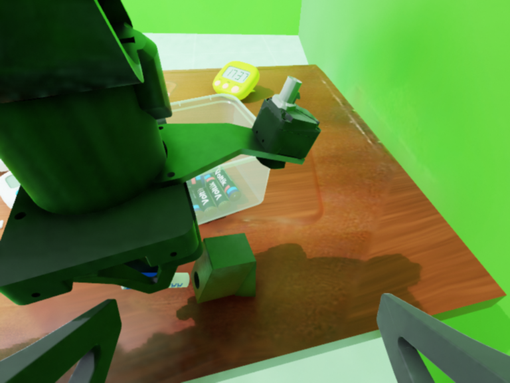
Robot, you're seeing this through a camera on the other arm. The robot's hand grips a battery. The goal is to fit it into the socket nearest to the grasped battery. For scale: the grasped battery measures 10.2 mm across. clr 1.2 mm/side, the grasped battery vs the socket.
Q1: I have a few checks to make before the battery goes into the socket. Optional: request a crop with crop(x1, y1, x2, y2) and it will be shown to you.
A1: crop(130, 220, 230, 320)
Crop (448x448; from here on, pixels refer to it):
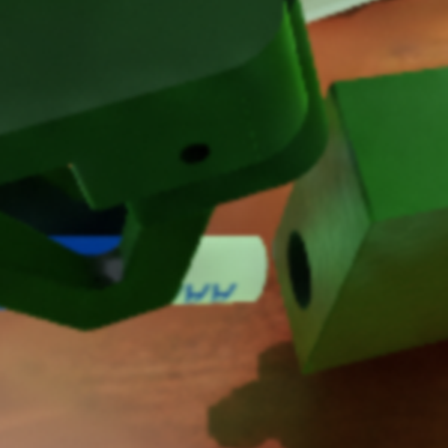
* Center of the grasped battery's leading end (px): (256, 268)
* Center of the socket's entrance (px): (299, 269)
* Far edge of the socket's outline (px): (288, 271)
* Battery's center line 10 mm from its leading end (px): (197, 269)
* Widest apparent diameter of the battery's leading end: 65 px
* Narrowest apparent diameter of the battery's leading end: 25 px
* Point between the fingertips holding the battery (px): (125, 276)
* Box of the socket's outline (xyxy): [287, 230, 311, 310]
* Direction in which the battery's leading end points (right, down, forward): [0.81, 0.16, 0.56]
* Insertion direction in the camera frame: [0.87, -0.05, 0.48]
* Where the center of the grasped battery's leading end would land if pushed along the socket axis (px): (290, 261)
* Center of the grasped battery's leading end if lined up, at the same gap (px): (264, 277)
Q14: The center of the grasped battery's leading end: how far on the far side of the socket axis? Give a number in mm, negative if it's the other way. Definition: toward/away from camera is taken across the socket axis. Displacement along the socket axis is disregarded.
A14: 4.5
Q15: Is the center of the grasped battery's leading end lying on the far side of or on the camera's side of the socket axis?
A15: Far side
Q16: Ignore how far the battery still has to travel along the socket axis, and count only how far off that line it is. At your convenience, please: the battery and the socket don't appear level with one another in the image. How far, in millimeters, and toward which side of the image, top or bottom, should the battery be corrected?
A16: Toward the bottom, 1.6 mm
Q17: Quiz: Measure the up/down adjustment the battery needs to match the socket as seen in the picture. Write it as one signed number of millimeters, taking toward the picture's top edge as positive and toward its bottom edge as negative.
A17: -1.6 mm
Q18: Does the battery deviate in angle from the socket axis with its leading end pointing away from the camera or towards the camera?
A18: Away
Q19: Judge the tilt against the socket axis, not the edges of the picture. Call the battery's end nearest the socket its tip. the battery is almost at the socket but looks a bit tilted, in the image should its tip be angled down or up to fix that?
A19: its tip should be angled up.
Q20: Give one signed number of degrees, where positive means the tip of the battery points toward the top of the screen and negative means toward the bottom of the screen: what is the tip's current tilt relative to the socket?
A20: -10
